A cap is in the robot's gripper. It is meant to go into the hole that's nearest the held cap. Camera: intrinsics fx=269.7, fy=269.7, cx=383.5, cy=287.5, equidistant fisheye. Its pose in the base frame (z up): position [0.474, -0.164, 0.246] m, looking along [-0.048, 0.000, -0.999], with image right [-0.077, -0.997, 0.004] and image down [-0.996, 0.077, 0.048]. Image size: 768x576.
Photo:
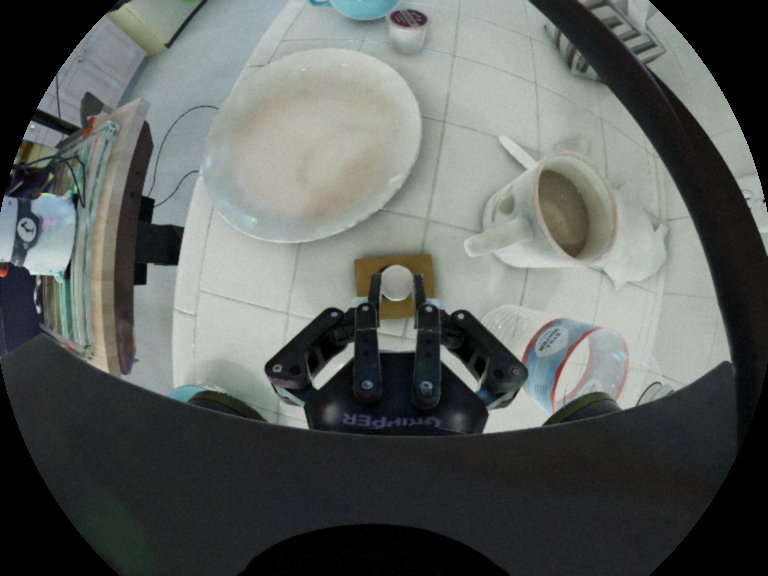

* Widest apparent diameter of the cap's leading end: 34 px
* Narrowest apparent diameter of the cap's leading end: 33 px

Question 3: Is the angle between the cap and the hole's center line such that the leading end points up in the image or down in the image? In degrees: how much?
7° down
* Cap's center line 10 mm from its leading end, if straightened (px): [397, 284]

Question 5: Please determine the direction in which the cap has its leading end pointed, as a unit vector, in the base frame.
[-0.13, -0.01, -0.99]

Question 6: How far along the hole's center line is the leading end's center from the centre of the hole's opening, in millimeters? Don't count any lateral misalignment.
Can't tell exactly from nearly end-on: roughly 11 to 35 mm. A side view would settle it.

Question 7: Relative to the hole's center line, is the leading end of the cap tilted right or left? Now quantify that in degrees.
1° right
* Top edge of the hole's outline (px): [392, 264]
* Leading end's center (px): [396, 283]

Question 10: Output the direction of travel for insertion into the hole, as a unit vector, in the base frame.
[0.00, 0.00, -1.00]
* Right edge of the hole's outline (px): [409, 282]

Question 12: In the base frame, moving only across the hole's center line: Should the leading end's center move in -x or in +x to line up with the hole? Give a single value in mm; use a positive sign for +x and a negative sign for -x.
+0.7
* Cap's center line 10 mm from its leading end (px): [396, 282]
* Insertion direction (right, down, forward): [0.00, -0.05, 1.00]
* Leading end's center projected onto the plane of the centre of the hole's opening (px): [394, 282]
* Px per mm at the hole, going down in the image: 1.2
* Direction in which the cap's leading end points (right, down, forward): [0.02, 0.08, 1.00]
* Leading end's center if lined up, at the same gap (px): [393, 283]
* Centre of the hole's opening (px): [392, 282]
